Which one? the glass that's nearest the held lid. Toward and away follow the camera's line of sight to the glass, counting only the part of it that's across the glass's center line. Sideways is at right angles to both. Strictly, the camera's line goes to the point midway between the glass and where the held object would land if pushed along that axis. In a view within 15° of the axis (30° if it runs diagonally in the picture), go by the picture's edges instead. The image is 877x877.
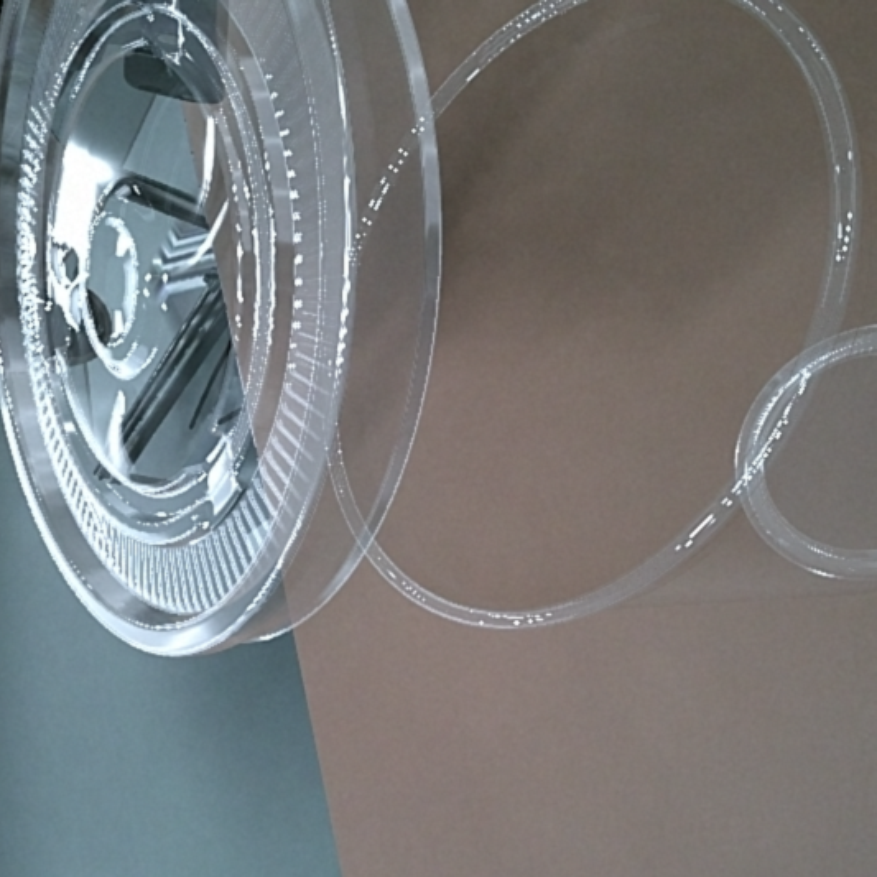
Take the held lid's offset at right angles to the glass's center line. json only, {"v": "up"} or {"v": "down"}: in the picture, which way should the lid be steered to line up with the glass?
{"v": "up"}

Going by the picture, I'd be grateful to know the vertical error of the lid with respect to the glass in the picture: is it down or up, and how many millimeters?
Down, 13 mm

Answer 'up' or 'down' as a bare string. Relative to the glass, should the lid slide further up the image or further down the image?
up

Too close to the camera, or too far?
Too far.

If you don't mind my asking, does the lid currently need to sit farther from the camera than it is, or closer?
closer

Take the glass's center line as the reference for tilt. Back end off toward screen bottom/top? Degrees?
Toward screen bottom, 12°

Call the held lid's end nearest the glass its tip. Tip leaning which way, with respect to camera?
Away from the camera.

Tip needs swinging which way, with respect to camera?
Toward the camera.
